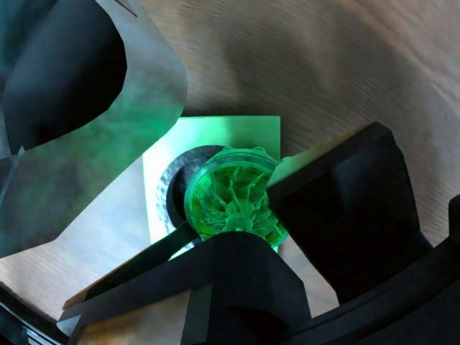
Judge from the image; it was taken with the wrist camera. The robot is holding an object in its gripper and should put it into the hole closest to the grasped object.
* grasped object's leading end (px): x=243, y=190
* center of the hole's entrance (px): x=212, y=203
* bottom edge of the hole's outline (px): x=213, y=246
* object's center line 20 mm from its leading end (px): x=241, y=210
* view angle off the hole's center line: 15.7°
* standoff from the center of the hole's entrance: 7.3 mm
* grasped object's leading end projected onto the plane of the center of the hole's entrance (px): x=241, y=187
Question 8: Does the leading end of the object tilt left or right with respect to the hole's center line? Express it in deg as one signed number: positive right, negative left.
+10.0
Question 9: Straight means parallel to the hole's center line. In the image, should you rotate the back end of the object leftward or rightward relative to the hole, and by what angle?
Rightward, 10.0°
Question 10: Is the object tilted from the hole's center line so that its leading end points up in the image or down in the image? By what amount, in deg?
12.3° up
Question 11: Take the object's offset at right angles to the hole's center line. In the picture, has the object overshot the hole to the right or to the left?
It has overshot to the right.
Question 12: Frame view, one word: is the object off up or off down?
up
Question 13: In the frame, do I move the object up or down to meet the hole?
down
